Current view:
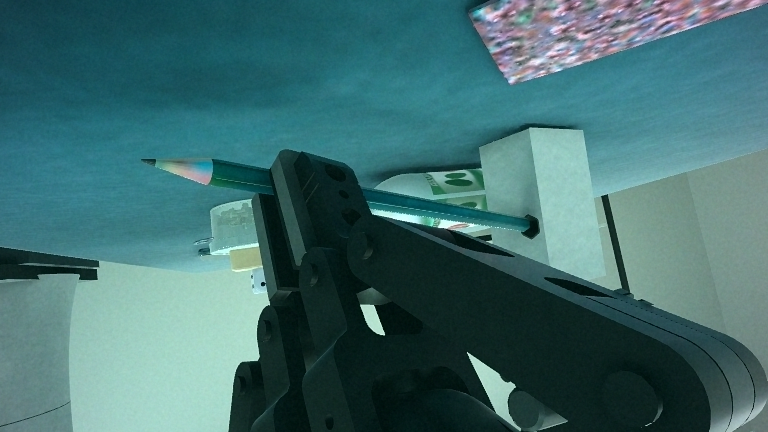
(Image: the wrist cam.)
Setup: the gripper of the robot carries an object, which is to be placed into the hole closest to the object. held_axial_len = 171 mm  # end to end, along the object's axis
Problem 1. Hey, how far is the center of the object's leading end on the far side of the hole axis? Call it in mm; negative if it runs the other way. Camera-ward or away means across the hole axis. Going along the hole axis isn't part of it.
2
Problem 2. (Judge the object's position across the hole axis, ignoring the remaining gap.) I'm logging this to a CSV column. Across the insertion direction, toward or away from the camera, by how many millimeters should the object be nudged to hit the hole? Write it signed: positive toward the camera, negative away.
2
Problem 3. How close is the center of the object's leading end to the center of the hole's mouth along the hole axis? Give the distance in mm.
2 mm
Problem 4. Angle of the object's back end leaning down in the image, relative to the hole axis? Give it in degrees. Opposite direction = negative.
-9
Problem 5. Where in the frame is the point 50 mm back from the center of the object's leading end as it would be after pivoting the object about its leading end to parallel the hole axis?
[445, 234]
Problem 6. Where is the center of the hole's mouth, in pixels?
[529, 226]
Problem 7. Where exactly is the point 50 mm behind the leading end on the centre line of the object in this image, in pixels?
[461, 214]
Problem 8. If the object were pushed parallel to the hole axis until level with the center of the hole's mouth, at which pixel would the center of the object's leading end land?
[526, 224]
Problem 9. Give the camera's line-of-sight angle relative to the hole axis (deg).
40°
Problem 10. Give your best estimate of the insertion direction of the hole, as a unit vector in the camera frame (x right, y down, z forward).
[0.85, -0.07, 0.51]
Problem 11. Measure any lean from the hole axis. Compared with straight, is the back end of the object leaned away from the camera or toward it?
Toward the camera
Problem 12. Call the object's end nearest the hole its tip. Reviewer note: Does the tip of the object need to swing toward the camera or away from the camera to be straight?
The tip needs to swing 12° toward the camera.
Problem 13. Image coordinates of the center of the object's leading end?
[523, 224]
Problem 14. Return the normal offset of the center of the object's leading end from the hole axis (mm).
2 mm
